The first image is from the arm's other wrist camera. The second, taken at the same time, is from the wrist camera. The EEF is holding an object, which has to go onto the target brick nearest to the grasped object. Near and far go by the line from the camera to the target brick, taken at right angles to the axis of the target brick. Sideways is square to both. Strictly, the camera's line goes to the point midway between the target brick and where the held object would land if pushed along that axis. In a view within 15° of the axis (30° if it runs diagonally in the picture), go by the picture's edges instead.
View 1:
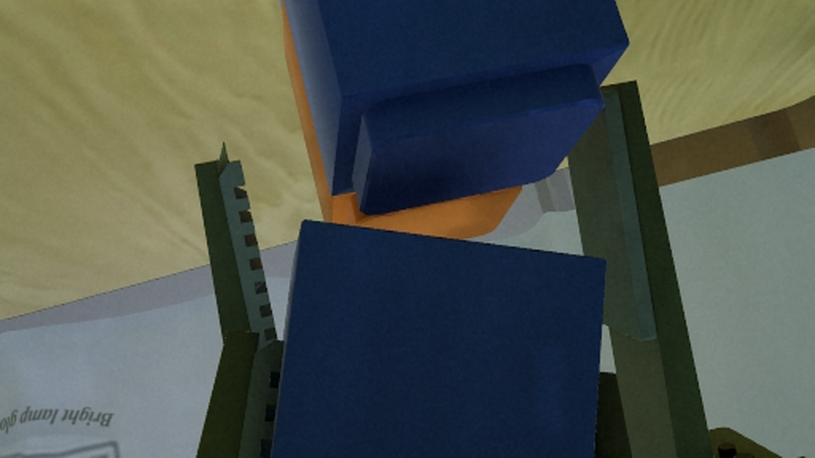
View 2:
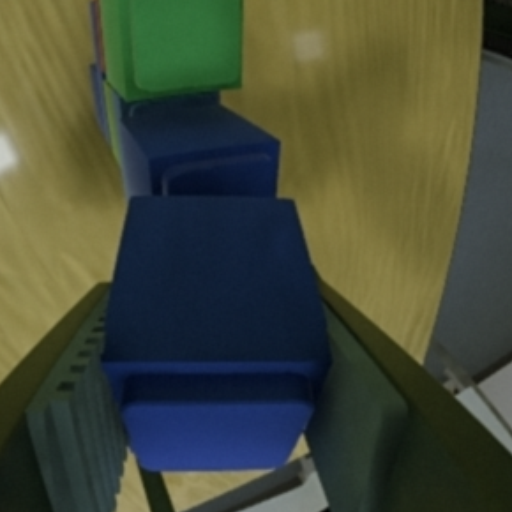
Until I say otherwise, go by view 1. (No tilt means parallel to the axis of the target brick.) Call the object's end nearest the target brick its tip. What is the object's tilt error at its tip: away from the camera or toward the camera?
The tip is off by 2° toward the camera.

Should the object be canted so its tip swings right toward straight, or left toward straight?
Left

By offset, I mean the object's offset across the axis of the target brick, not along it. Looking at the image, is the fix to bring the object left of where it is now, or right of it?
The fix is to bring it right.

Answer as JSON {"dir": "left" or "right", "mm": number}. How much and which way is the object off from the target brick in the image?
{"dir": "left", "mm": 8.0}

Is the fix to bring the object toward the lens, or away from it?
Toward the lens, 1.4 mm.

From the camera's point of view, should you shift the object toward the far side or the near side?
The near side
